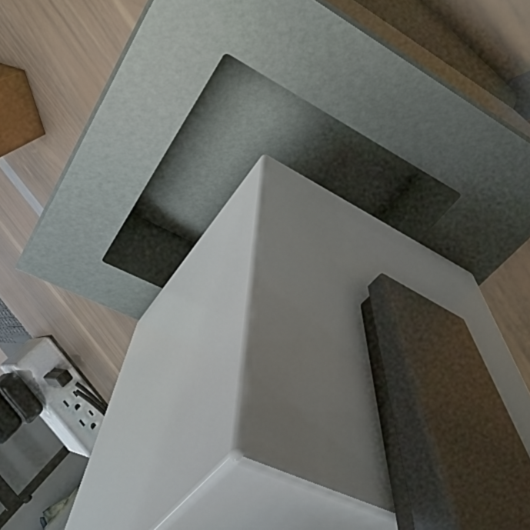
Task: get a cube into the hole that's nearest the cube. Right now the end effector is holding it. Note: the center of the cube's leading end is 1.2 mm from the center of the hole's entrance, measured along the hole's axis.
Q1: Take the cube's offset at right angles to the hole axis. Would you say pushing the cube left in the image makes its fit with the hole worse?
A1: No
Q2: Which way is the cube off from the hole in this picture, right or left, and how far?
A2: Right, 6.3 mm
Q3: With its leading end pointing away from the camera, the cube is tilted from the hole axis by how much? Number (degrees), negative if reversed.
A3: -1
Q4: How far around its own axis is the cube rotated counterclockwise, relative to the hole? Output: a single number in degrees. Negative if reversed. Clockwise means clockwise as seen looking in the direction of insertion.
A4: -1
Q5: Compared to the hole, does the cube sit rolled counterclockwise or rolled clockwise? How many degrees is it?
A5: Clockwise, 1°
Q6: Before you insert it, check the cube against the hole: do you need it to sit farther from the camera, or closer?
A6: Closer
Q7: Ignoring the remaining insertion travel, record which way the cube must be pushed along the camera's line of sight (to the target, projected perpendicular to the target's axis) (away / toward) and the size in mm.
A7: Toward, 22.1 mm
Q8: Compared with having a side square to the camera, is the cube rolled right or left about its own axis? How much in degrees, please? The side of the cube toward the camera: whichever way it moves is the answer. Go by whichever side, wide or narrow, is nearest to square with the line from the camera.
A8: Right, 36°
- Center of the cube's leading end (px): (300, 298)
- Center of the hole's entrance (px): (275, 228)
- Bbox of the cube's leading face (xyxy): [136, 151, 473, 403]
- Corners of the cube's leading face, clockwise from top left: (263, 151), (473, 273), (326, 403), (136, 322)
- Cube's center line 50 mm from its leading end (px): (306, 514)
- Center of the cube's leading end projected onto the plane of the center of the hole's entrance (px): (300, 294)
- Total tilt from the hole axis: 1°
